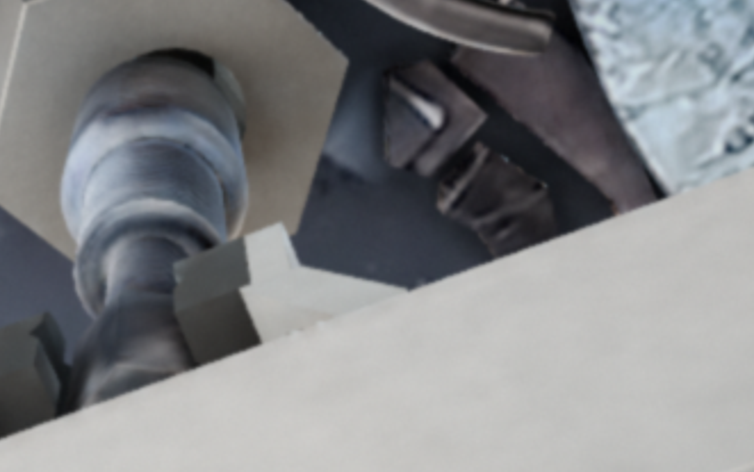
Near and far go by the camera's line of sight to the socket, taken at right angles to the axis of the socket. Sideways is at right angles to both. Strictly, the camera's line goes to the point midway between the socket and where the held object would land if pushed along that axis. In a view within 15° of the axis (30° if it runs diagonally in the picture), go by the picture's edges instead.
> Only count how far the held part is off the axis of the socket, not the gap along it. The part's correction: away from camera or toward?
Away from the camera.

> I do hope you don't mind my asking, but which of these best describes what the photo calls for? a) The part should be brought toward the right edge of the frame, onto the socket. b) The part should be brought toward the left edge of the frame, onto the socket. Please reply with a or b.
a

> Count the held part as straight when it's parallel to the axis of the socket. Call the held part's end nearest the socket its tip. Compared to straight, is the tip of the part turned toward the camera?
No

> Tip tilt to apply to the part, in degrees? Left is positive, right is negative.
+9°

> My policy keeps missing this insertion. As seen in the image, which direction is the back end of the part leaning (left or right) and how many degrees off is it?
Left, 9 degrees

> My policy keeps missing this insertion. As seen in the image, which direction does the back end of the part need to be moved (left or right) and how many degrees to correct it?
Right, 9 degrees
